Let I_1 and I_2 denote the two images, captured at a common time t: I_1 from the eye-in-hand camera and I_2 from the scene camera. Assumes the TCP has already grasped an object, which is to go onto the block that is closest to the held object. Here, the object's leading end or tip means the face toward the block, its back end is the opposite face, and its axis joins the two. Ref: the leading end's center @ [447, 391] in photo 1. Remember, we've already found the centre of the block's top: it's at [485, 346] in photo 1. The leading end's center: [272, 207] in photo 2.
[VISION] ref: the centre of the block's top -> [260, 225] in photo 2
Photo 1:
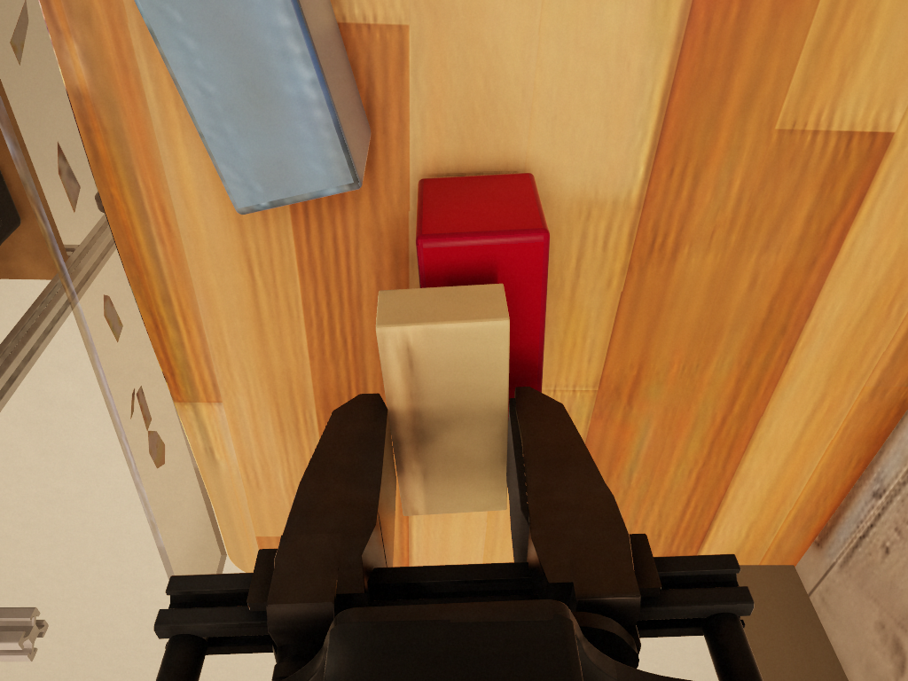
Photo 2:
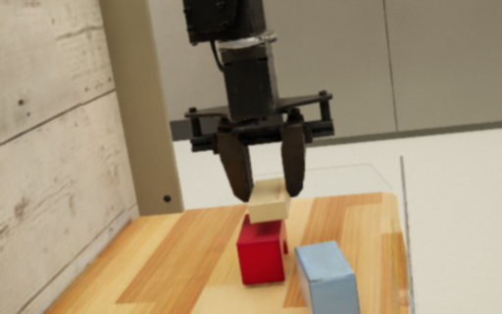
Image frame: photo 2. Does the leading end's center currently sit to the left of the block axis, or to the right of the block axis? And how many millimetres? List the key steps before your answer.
Leading end at [272, 207], block at [260, 225]
Gap along the axis ≈ 10.6 mm
Pushed straight on, it lands at [274, 221]
Its miss has a component of 14.0 px to the right
Scale that way ≈ 1.43 px/mm
Offset = 14.0 / 1.43 = 9.8 mm
Answer: 9.8 mm right
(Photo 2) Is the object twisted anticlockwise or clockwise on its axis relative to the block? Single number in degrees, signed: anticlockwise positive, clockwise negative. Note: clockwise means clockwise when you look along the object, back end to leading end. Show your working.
Across its leading end, its midline runs from [254, 209] to [290, 205]
Matched to the block, that would run from [254, 209] to [290, 205]
So it's rolled about 0°
Answer: 0
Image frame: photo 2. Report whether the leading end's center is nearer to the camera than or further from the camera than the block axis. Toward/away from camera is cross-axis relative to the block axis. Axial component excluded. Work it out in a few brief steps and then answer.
Photo 2: leading end at [272, 207], block at [260, 225]
Photo 1: leading end at [447, 391], block at [485, 346]
Let g be the gap along the axis, d the offset away from photo 2's camera, and s the offset to the right in photo 2
s ≈ 9.8 mm
In photo 2 it looks 11.0 mm out along the axis: 0.95 g + 0.33 d = 11.0
In photo 1 it looks 9.5 mm out along the axis: 0.64 g + 0.77 d + 0.05 s = 9.5
Solving: g = 10.6 mm, d = 2.9 mm
Answer: Further
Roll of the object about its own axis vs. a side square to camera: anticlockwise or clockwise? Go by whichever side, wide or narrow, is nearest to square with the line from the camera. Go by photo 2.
Clockwise
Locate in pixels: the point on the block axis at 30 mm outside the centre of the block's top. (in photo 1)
[494, 439]
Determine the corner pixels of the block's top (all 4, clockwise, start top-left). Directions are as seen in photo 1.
[413, 239], [552, 232], [541, 430], [432, 436]
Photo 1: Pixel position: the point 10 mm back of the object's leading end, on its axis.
[449, 423]
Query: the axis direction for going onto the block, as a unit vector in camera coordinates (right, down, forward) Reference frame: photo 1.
[-0.02, -0.63, 0.78]
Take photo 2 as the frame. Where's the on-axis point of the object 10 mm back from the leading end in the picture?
[270, 193]
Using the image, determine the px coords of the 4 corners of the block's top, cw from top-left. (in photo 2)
[244, 213], [283, 209], [279, 238], [235, 243]
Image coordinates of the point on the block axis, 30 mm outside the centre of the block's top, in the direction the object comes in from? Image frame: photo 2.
[254, 184]
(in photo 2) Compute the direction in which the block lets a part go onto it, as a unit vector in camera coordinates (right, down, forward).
[0.14, 0.96, 0.24]
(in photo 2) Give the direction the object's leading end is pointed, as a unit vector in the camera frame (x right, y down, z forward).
[0.16, 0.96, 0.23]
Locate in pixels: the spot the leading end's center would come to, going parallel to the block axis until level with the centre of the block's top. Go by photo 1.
[447, 361]
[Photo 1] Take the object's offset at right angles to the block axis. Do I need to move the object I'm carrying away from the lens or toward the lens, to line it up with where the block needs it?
I need to move it toward the lens.
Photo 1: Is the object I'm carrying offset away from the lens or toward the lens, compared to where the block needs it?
It's offset away from the lens.
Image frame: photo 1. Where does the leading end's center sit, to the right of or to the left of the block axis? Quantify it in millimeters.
9.4 mm left
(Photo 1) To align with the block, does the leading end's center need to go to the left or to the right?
Right
